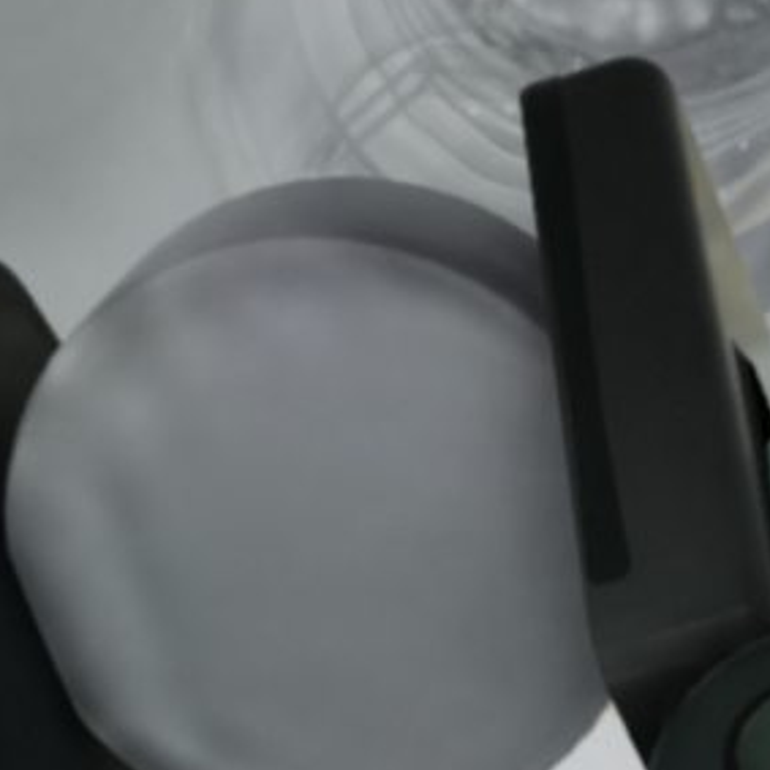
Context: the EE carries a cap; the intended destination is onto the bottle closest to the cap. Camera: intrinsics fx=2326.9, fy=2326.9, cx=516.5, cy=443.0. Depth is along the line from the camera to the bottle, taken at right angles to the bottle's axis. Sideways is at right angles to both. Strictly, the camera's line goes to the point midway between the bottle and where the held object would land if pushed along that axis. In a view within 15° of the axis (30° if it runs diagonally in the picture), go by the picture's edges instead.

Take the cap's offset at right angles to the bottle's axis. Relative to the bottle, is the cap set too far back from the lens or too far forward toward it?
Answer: Too far back from the lens, 1.3 mm.
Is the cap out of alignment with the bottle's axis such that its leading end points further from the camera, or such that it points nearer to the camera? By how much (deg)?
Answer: further, 4°
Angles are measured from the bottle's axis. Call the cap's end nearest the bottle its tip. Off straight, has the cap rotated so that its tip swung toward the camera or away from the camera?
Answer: Away from the camera
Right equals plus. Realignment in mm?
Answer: 1.5 mm
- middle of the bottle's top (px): [478, 260]
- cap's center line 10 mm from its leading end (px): [330, 540]
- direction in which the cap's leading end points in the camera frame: [0.08, -0.32, 0.94]
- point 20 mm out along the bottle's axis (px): [432, 374]
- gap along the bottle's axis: 31.3 mm
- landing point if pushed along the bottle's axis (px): [448, 269]
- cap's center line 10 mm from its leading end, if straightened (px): [324, 552]
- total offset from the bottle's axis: 2.0 mm
